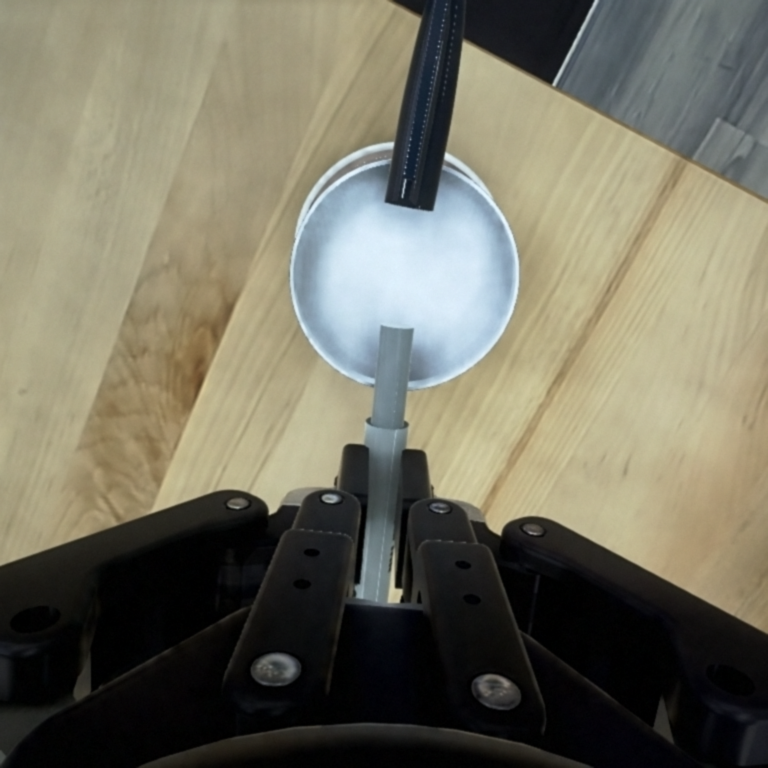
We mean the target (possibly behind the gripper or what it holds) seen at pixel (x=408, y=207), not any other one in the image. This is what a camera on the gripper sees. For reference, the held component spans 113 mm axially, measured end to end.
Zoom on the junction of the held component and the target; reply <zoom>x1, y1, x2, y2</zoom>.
<zoom>230, 130, 580, 480</zoom>
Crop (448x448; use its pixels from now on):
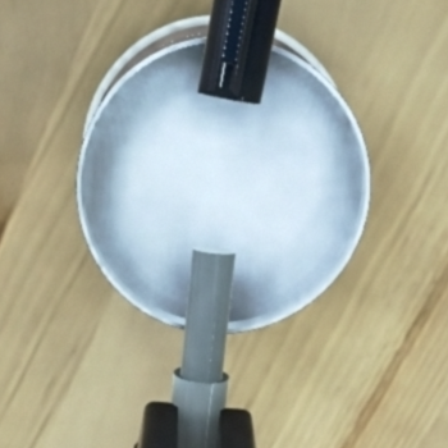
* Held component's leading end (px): (214, 250)
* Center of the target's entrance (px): (228, 99)
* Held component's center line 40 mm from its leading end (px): (195, 433)
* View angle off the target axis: 90°
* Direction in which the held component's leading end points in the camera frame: [0.10, -0.97, -0.24]
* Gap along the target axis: 29.7 mm
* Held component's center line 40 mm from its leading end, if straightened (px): (180, 429)
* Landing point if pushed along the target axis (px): (242, 102)

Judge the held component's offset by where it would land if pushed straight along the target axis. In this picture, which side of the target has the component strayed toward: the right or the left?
It has strayed toward the right.

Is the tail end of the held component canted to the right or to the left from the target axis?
Right
